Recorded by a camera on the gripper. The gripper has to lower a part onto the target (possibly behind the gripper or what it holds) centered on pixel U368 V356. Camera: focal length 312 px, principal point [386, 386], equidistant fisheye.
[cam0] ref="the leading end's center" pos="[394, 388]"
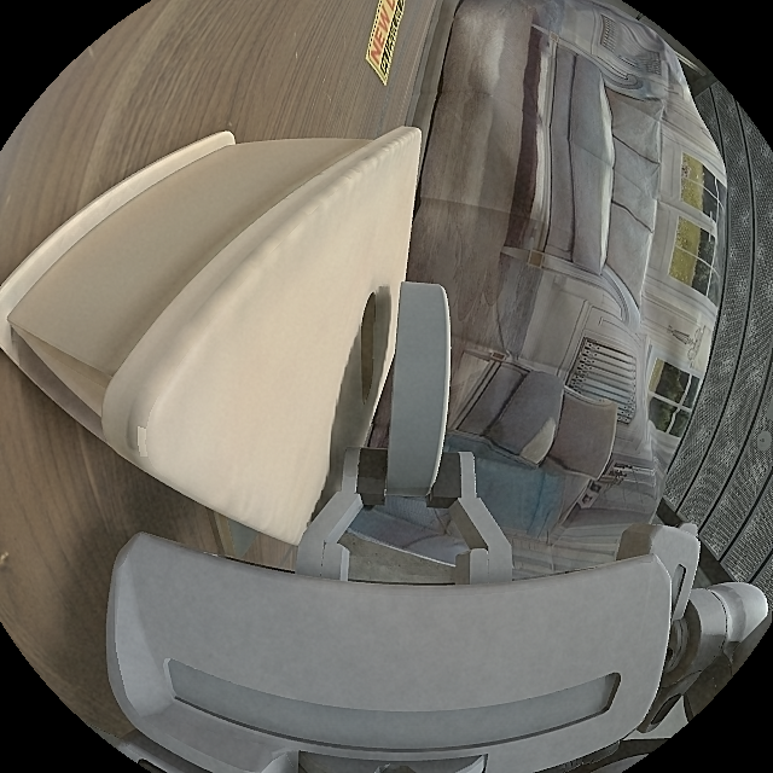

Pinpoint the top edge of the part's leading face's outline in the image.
[401, 286]
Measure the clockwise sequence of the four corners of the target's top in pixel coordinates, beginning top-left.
[423, 127], [397, 345], [327, 557], [125, 456]
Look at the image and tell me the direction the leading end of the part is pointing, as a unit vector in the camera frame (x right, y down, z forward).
[-1.00, -0.07, 0.04]
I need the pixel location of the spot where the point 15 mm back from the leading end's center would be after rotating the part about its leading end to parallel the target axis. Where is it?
[429, 396]
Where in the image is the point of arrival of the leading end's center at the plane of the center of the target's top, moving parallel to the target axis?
[365, 380]
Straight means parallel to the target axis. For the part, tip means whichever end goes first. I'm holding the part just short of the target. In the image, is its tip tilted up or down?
Down
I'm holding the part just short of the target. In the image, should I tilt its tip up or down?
Up
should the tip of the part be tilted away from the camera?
yes
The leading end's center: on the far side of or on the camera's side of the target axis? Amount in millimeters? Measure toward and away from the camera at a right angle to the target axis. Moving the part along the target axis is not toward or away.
Can't tell exactly from this view: somewhere between 1.0 mm to the far side and 13.0 mm to the far side. A closer look or another angle would help.
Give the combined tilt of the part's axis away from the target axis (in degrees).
11°
